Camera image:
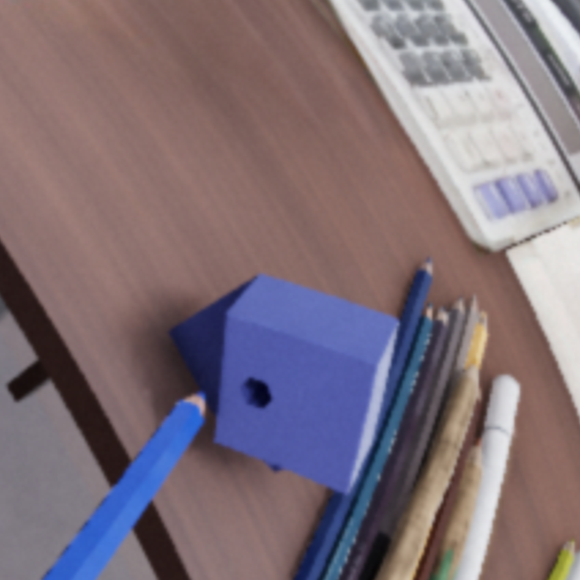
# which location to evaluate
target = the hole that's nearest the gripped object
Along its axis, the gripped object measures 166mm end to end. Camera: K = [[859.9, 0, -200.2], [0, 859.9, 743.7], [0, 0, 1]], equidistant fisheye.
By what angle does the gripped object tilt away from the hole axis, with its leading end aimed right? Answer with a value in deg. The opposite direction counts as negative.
-2
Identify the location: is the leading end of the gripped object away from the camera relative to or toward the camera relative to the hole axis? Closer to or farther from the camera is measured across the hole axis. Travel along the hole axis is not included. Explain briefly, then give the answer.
Leading end at [202, 394], hole at [256, 393]
Gap along the axis ≈ 18.3 mm
Pushed straight in, it lands at [230, 359]
Its miss has a component of 10.0 px toward the camera
Scale that way ≈ 3.32 px/mm
Offset = 10.0 / 3.32 = 3.0 mm
=> toward
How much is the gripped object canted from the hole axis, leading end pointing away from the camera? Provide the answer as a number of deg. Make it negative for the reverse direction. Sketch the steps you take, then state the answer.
If it were straight, the gripped object would be seen about 37° from end-on
It's seen about 28° from end-on
Its rear end leans 37 - 28 = 9° toward the camera, so its leading end points away from the camera
=> 9
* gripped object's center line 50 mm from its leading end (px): [125, 501]
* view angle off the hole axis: 35°
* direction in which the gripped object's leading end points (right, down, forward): [0.60, -0.66, 0.45]
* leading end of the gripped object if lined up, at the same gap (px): [230, 430]
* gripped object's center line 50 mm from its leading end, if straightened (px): [101, 520]
